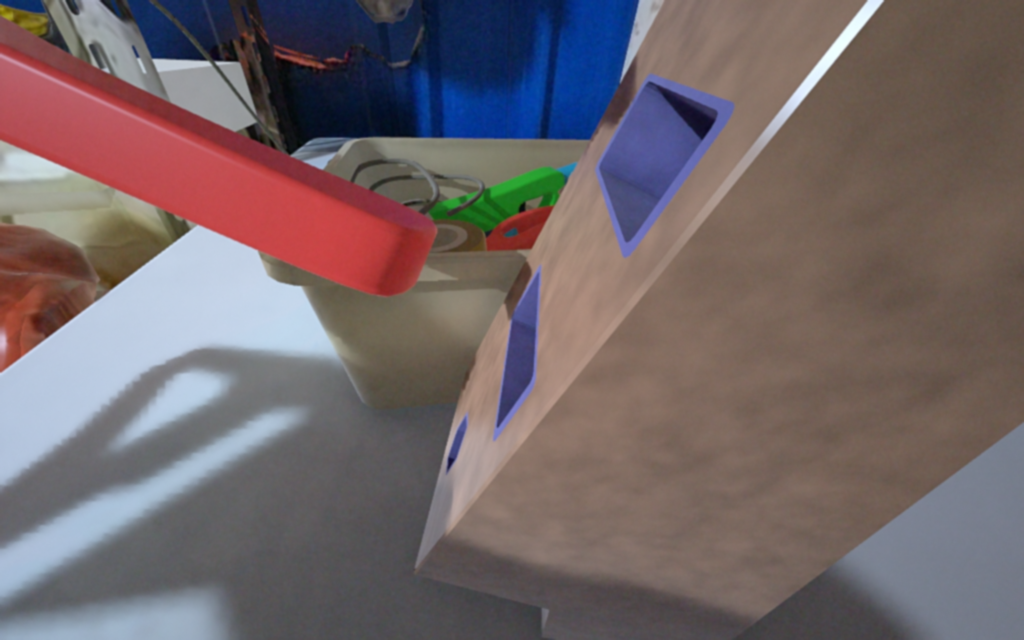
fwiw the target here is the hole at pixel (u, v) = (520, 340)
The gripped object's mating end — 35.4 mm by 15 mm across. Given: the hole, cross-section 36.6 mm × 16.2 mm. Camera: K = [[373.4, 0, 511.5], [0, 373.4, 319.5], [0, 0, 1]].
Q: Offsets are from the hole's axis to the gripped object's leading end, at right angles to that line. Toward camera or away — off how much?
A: 12.3 mm away from the camera.

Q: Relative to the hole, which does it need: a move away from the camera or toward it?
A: toward

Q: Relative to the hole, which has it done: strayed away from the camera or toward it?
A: away

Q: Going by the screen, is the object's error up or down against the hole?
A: The error is up on the screen.

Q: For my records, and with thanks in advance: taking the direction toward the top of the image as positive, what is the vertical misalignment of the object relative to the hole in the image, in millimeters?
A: +8.7 mm

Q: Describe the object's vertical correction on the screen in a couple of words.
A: Move it down
